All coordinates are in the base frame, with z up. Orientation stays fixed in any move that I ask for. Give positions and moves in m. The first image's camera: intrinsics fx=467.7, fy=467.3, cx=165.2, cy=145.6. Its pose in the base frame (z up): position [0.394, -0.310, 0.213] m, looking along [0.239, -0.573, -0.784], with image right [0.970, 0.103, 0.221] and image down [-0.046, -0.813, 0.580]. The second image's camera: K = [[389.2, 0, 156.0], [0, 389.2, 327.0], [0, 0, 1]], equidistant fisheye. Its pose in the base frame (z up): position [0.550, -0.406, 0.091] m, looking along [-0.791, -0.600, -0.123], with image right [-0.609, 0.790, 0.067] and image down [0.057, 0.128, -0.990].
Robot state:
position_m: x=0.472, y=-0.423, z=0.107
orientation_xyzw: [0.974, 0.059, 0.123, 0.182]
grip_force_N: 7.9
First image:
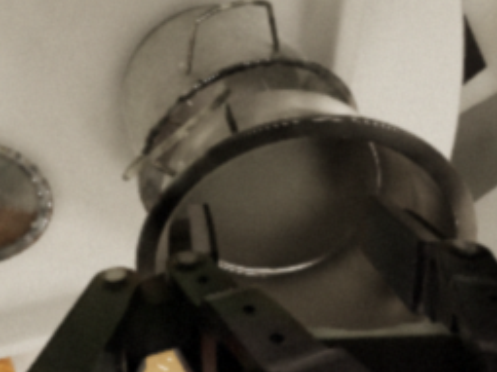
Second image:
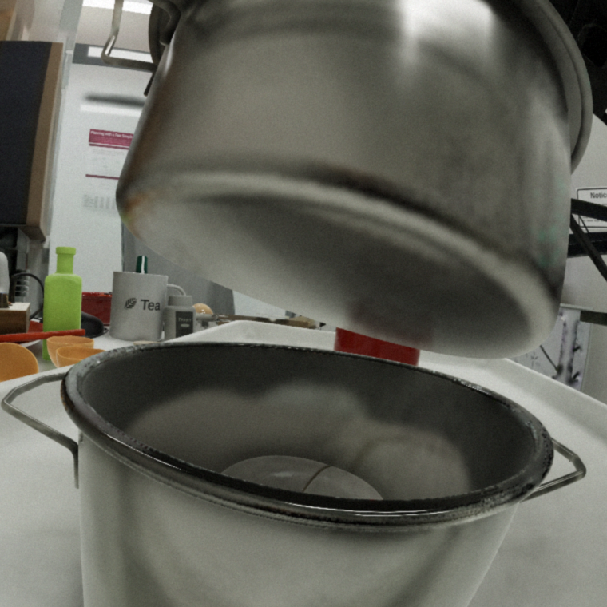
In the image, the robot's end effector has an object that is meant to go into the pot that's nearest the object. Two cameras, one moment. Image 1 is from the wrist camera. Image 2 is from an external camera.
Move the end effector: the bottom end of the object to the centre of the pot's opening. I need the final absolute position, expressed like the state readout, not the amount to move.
x=0.470, y=-0.424, z=0.090
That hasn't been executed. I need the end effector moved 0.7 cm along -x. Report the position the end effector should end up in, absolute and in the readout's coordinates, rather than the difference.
x=0.465, y=-0.423, z=0.107
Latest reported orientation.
[0.974, 0.059, 0.123, 0.182]
